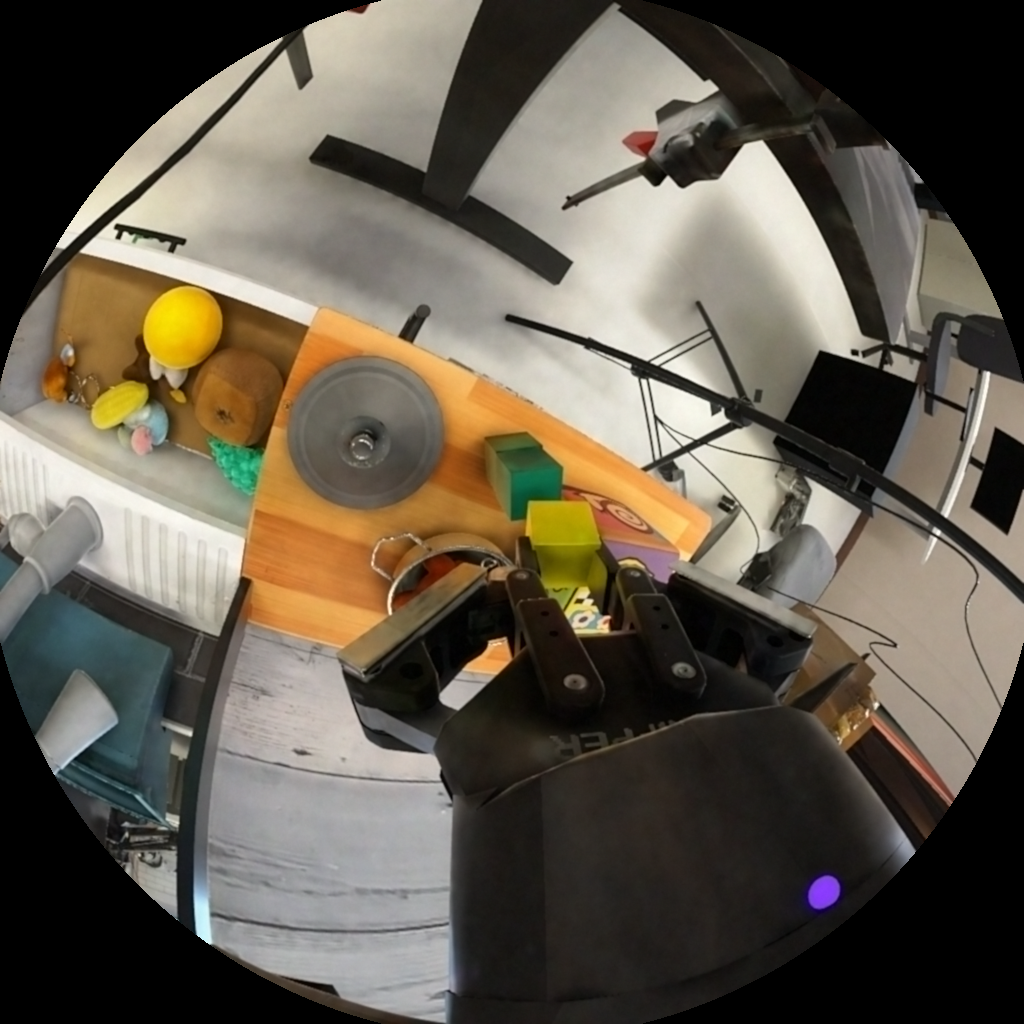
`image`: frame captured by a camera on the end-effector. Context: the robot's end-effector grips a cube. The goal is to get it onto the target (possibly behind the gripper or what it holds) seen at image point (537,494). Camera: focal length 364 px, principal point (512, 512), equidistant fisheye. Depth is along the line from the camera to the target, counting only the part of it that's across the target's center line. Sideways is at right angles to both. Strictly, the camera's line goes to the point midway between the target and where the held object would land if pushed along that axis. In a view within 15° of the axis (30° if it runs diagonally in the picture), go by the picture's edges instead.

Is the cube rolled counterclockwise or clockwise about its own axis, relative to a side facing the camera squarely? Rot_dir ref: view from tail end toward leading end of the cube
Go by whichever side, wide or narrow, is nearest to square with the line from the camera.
Clockwise
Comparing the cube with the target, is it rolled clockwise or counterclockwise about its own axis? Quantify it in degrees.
0°
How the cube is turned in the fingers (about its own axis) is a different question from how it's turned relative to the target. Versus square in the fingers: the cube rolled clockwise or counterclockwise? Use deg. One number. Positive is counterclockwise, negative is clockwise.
-1
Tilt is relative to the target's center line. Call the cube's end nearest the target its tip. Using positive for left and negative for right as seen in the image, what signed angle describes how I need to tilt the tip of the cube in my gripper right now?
19°
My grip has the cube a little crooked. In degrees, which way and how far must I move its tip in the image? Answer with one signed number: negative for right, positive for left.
19°
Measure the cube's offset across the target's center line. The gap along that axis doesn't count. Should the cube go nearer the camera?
Yes
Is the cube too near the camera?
No
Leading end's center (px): (555, 524)
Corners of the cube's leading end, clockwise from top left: (528, 500), (588, 501), (578, 544), (524, 544)
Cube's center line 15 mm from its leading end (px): (559, 546)
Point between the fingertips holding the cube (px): (558, 552)
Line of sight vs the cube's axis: 44°
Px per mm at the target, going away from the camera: 1.6
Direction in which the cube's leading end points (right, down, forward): [-0.03, -0.66, 0.75]
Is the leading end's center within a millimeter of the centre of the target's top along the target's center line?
No
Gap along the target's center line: 20.1 mm
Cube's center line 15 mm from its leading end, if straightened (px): (568, 540)
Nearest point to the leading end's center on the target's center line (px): (551, 513)
